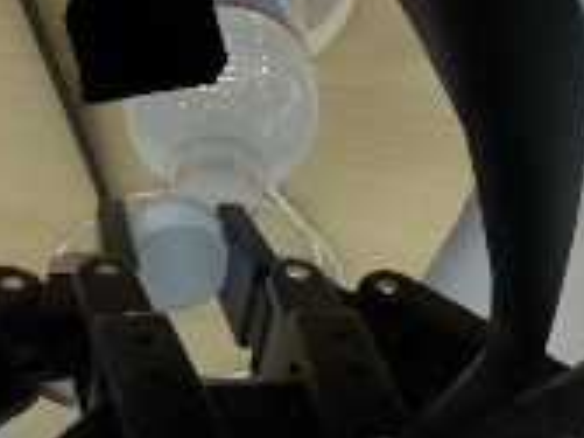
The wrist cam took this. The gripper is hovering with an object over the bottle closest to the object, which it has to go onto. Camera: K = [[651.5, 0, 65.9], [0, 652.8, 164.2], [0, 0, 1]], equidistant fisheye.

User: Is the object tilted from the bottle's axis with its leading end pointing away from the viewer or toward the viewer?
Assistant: Away

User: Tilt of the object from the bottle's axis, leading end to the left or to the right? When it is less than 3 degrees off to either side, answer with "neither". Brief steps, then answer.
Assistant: Leading end at (169, 245)
10 mm back along its center line: (175, 266)
If it were straight, that would be at (165, 274)
The difference has a component of 9.6 px to the right
At about 4.07 px/mm, that's 9.6 / 4.07 = 2.4 mm
Its tail end leans asin(2.4 / 10) = 14° that way, so its leading end points to the left
=> Left

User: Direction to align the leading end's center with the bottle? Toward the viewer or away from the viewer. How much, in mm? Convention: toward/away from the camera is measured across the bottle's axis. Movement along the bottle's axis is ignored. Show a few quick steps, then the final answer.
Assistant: Leading end at (169, 245), bottle at (214, 207)
Gap along the axis ≈ 13.7 mm
Pushed straight on, it lands at (175, 209)
Its miss has a component of 5.8 px away from the viewer
Scale that way ≈ 2.7 px/mm
Offset = 5.8 / 2.7 = 2.1 mm
=> 2.1 mm toward

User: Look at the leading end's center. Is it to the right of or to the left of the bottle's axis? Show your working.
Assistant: Leading end at (169, 245), bottle at (214, 207)
Gap along the axis ≈ 13.7 mm
Pushed straight on, it lands at (175, 209)
Its miss has a component of 38.8 px to the left
Scale that way ≈ 3.68 px/mm
Offset = 38.8 / 3.68 = 10.5 mm
=> Left

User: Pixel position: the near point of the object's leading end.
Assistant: (170, 195)

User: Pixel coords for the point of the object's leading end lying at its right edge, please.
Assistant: (224, 245)

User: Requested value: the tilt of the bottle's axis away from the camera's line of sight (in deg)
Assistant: 43

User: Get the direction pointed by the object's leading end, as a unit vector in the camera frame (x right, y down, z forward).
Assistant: [-0.01, -0.41, 0.91]
